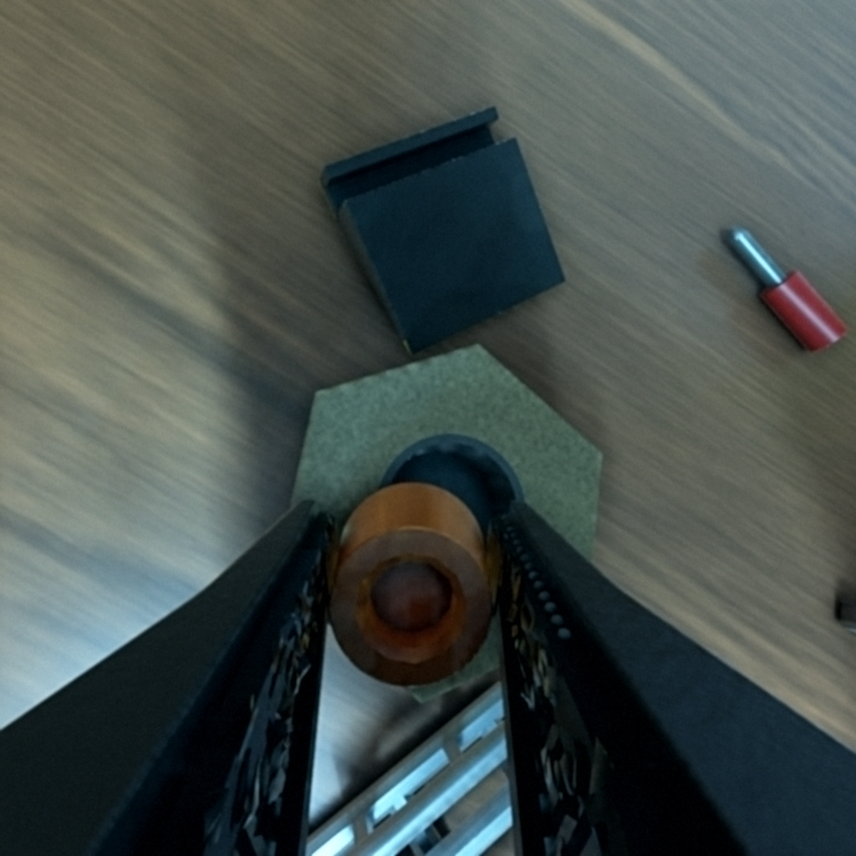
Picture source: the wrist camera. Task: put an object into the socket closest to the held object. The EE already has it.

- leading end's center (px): [412, 554]
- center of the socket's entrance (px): [452, 510]
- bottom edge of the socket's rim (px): [453, 581]
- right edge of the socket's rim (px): [517, 510]
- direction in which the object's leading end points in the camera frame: [-0.03, -0.04, 1.00]

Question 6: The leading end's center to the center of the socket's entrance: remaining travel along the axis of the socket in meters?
Hard to tell from nearly end-on: about 0.0000 to 0.0110 m. A side view would help.
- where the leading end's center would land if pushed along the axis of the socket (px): [407, 552]
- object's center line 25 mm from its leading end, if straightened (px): [438, 563]

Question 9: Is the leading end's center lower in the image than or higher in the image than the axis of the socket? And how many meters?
lower, 0.0093 m

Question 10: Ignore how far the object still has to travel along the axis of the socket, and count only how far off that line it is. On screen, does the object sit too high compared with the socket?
No

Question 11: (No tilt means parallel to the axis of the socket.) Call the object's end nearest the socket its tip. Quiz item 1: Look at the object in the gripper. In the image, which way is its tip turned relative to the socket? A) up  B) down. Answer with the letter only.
A

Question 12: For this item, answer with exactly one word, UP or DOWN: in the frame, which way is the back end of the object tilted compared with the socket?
DOWN

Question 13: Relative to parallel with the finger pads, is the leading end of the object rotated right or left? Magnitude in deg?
right, 1 deg

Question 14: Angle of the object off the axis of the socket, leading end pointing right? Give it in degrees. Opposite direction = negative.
10

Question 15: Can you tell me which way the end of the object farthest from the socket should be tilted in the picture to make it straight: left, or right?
Right
